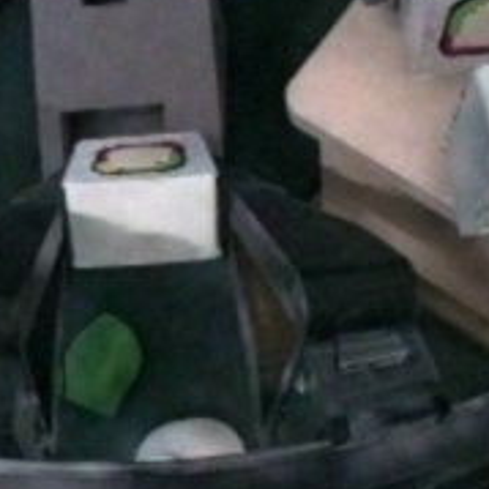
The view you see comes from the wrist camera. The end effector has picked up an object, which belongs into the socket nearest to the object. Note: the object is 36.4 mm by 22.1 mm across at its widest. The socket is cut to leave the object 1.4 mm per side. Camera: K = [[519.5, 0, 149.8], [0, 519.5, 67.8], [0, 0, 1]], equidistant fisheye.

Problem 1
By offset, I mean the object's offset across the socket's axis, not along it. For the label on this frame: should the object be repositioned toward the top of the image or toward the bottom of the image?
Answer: Top
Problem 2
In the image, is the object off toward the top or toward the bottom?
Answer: Bottom
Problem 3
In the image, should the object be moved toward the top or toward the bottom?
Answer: Top
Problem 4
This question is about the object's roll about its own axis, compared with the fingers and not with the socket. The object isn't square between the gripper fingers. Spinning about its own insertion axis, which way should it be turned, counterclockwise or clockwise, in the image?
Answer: clockwise
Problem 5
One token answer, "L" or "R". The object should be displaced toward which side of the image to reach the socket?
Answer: L
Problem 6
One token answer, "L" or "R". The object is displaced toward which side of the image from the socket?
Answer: R
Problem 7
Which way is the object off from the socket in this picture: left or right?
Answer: right
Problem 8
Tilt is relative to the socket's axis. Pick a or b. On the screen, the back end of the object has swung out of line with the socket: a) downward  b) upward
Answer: a
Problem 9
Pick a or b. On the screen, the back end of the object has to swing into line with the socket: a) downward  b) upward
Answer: b
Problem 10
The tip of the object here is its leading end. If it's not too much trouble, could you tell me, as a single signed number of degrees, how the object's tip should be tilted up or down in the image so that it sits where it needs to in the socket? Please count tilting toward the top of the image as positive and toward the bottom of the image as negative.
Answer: -13°
